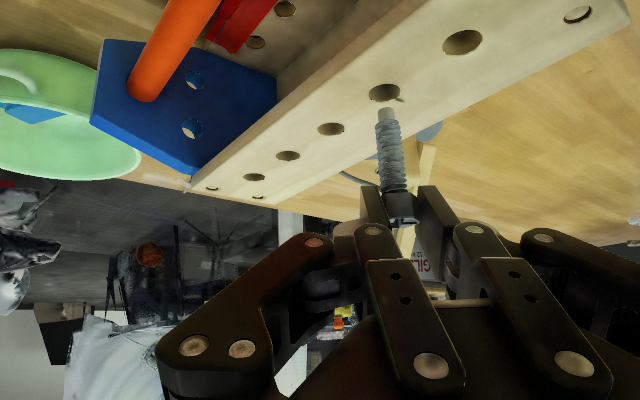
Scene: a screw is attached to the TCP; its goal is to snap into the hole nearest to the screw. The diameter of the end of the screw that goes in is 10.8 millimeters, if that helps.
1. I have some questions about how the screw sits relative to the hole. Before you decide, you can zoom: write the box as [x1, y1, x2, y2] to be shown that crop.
[330, 70, 490, 230]
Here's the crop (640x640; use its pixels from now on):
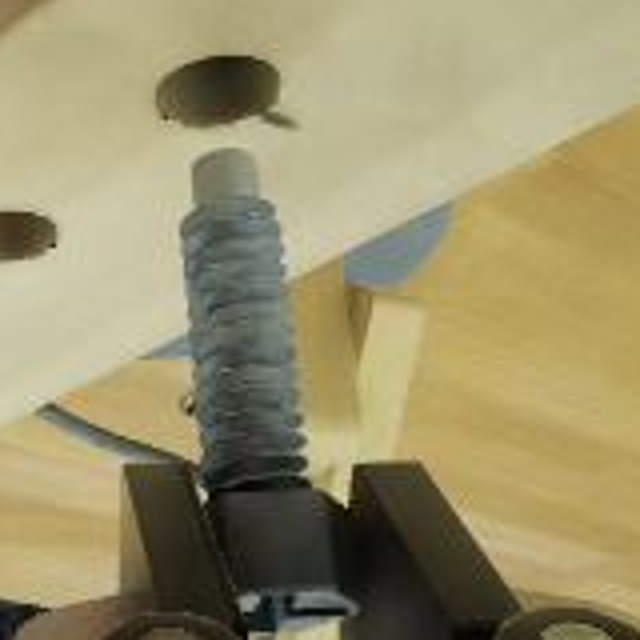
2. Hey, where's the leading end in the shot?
(223, 162)
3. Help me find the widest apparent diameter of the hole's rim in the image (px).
130 px
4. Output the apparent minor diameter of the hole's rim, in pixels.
70 px
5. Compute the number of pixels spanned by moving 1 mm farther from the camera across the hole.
4.9
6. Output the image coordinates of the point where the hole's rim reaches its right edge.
(283, 84)
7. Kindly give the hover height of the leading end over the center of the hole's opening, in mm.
10.2 mm
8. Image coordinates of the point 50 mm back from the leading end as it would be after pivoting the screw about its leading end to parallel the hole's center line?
(268, 600)
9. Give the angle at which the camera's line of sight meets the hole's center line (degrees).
58°
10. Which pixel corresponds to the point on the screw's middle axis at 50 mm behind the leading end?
(268, 602)
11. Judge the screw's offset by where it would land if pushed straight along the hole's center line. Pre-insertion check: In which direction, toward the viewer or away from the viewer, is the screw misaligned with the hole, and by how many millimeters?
Toward the viewer, 2.2 mm
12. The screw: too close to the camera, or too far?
Too close
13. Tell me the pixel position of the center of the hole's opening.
(218, 93)
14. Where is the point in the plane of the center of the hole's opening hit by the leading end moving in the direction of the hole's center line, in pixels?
(214, 83)
